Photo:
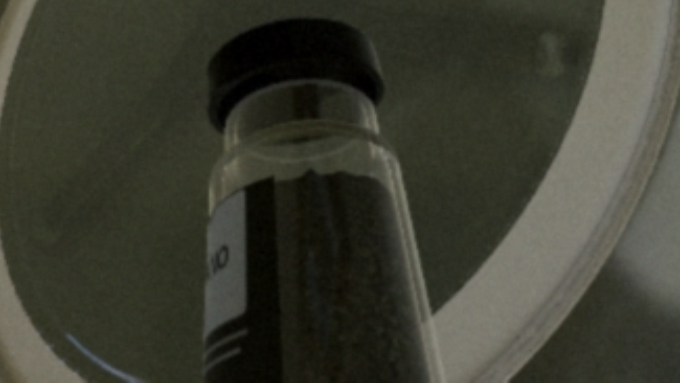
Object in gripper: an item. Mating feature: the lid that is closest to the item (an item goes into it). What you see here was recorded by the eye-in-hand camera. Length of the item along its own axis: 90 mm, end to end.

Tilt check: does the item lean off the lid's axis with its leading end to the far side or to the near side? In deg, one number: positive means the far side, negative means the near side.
6

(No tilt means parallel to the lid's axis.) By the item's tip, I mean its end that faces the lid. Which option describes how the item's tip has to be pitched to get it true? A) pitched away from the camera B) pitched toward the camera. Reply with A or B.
B

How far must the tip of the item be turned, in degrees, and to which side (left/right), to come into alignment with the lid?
3 degrees, left

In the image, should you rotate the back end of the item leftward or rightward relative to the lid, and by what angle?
Rightward, 3°

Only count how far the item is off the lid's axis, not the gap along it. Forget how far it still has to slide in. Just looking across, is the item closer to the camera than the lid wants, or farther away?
farther away

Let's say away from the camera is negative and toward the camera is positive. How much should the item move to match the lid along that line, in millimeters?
+2 mm
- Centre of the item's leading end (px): (301, 124)
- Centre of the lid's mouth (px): (299, 106)
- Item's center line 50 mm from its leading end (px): (321, 347)
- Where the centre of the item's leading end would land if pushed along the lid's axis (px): (299, 110)
